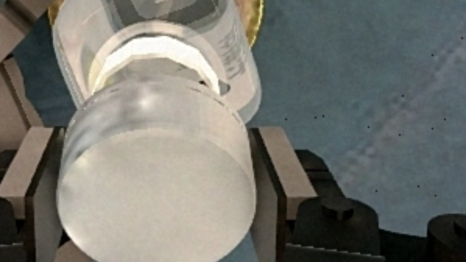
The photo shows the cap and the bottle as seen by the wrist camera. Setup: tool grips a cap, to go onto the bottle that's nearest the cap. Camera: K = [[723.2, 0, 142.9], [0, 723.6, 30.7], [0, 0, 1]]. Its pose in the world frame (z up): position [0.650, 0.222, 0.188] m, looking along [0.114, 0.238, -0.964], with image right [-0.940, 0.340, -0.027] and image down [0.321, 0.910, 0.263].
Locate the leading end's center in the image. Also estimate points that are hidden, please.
(156, 151)
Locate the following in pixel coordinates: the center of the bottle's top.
(155, 115)
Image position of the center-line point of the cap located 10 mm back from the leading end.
(156, 181)
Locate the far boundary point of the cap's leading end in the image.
(154, 220)
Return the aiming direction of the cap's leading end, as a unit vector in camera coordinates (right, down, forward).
[0.02, -0.48, 0.87]
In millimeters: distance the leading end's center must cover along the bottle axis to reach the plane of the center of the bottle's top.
27.4 mm
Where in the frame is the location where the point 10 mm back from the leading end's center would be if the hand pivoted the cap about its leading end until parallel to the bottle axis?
(156, 171)
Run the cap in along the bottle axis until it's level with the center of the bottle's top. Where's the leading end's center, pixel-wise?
(157, 106)
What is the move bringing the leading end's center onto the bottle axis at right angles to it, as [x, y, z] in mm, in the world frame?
[1.4, 2.3, 0.0]
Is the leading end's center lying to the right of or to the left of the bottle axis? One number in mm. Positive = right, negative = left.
0.4
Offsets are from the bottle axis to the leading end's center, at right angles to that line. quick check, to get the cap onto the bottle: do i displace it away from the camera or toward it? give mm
away from the camera, 2.7 mm
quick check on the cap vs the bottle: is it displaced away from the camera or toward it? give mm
toward the camera, 2.7 mm
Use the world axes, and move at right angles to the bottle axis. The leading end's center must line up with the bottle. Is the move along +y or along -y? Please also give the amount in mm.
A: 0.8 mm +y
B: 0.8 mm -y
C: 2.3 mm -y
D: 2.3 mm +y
D
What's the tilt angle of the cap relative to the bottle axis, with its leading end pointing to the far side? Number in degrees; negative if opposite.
-13.7
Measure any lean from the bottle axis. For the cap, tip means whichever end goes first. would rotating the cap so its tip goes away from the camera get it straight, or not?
yes
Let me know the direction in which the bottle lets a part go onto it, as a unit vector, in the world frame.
[0.00, 0.00, -1.00]
